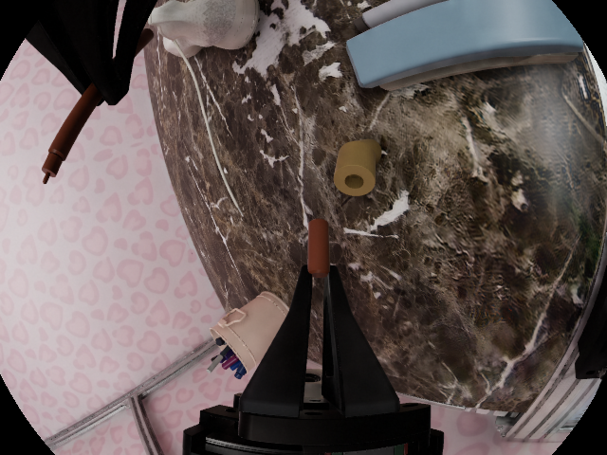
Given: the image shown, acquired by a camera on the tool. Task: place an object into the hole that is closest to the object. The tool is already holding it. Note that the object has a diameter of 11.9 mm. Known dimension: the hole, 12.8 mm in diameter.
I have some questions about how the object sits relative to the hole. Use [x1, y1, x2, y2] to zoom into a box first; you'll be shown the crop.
[250, 140, 410, 300]
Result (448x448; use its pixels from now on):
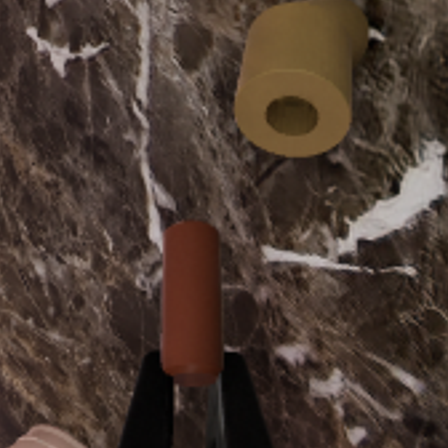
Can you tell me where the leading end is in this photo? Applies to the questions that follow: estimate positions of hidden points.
(191, 231)
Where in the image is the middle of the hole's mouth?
(291, 116)
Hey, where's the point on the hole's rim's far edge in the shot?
(287, 135)
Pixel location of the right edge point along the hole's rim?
(318, 121)
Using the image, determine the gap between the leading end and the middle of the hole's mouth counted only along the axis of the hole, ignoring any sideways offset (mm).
35.2
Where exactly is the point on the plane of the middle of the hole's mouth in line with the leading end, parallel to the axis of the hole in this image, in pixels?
(217, 115)
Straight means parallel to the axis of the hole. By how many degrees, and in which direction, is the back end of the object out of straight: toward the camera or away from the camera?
6.3°, away from the camera
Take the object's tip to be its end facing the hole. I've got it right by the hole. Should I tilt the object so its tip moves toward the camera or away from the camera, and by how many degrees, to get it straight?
Tip away from the camera, 6.3°
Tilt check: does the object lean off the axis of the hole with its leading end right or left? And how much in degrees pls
11.6 degrees left
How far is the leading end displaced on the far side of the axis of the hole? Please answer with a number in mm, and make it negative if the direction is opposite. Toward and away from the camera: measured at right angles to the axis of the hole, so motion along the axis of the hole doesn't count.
4.1
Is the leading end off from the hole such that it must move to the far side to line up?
No
